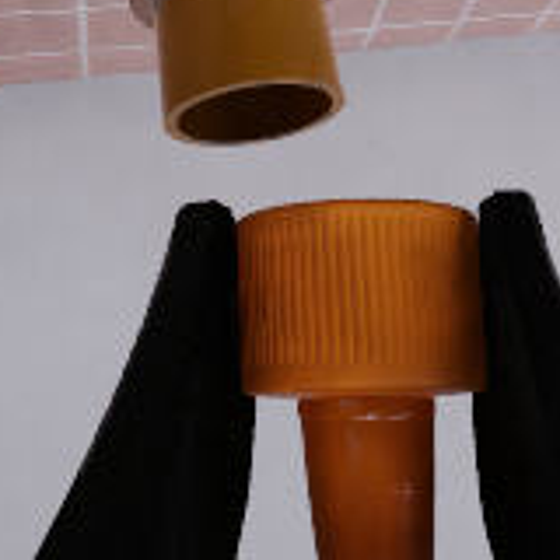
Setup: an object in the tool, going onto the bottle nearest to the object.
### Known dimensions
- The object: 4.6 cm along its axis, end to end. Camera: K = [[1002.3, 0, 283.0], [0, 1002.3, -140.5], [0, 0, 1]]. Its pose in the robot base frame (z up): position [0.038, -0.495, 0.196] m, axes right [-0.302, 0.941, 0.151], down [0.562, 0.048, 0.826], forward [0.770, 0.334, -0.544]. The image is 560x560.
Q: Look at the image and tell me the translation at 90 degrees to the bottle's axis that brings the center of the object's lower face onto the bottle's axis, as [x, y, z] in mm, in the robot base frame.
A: [3.4, -10.4, 0.0]

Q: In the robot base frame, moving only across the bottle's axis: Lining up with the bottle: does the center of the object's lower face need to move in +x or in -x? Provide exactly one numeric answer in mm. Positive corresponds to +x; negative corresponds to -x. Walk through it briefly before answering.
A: Move right ≈ -10.9 mm, along [-0.37, 0.93, 0.00]
Move away from the camera ≈ -0.7 mm, along [0.93, 0.37, 0.00]
x: -10.9 × -0.37 + -0.7 × 0.93 = 3.4 mm
Answer: 3.4

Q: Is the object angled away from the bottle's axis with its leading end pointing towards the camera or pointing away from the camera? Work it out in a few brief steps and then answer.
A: If it were straight, the object would be seen about 77° from end-on
It's seen about 80° from end-on
Its back end leans 80 - 77 = 3° away from the camera, so its leading end points towards the camera
Answer: Towards

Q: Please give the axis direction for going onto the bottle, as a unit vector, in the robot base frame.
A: [0.00, 0.00, -1.00]

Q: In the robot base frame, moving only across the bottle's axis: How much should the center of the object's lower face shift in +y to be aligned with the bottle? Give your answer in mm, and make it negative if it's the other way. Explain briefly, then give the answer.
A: Move right ≈ -10.9 mm, along [-0.37, 0.93, 0.00]
Move away from the camera ≈ -0.7 mm, along [0.93, 0.37, 0.00]
y: -10.9 × 0.93 + -0.7 × 0.37 = -10.4 mm
Answer: -10.4

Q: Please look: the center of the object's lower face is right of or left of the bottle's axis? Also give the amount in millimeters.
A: Right, 10.9 mm

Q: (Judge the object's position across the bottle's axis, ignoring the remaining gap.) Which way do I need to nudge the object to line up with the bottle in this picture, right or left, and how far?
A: Left, 10.9 mm

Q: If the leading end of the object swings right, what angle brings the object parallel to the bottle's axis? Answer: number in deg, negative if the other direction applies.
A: -8

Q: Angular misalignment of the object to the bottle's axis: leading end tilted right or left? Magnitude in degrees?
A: Right, 8°
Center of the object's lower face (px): (355, 221)
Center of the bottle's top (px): (255, 114)
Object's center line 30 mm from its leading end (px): (368, 495)
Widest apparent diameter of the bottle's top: 184 px
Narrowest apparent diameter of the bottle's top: 62 px
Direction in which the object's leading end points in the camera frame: [-0.02, -0.87, 0.49]
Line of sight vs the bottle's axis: 71°
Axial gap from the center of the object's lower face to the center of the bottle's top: 16.1 mm
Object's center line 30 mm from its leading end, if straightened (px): (405, 492)
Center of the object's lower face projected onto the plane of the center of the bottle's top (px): (333, 102)
